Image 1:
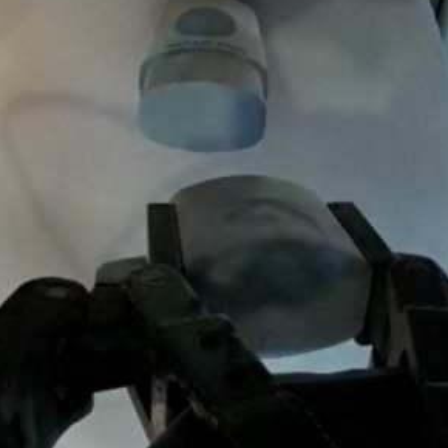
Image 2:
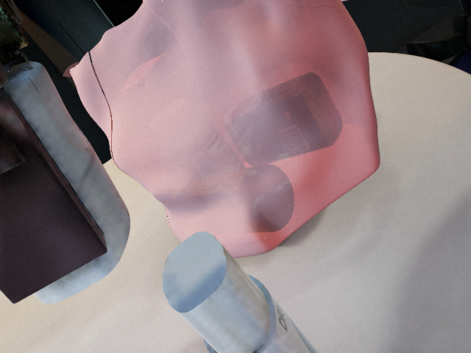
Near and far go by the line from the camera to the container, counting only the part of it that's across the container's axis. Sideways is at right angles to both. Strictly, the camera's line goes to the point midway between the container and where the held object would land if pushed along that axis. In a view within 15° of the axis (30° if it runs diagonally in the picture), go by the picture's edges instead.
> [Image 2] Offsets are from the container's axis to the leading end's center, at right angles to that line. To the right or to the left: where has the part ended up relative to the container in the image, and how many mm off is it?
To the left, 17.6 mm
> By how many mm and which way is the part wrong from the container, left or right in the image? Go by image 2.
17.6 mm left
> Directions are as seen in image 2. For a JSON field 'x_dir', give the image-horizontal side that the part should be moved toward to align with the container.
right
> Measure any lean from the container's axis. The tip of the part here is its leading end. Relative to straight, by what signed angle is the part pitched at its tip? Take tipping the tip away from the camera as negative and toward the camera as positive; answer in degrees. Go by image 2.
-9.1°
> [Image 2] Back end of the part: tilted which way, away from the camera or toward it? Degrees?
Toward the camera, 9.1°
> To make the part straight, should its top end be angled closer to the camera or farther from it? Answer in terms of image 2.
It should be angled farther from the camera.
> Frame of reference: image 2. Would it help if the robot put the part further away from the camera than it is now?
Yes
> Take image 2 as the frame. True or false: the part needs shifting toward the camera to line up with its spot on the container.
False
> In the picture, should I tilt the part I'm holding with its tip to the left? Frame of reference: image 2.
No
